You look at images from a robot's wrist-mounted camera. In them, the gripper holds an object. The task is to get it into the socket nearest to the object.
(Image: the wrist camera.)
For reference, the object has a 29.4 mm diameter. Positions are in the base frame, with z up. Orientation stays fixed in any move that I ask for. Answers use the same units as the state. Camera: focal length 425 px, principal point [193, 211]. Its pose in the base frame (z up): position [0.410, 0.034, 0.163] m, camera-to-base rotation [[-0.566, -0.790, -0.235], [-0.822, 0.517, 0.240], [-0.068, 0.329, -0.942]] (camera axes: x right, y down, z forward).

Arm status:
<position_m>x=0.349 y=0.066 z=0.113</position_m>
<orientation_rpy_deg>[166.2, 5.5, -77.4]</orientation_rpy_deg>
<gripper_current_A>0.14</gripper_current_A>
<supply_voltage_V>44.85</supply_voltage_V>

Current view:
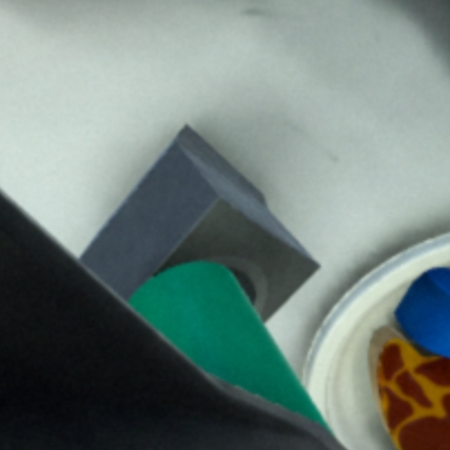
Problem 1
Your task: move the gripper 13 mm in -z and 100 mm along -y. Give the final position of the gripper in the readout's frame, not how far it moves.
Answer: x=0.349 y=-0.034 z=0.100

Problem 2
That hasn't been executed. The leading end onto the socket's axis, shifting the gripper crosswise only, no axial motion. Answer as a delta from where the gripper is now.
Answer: x=-0.015 y=0.000 z=-0.007
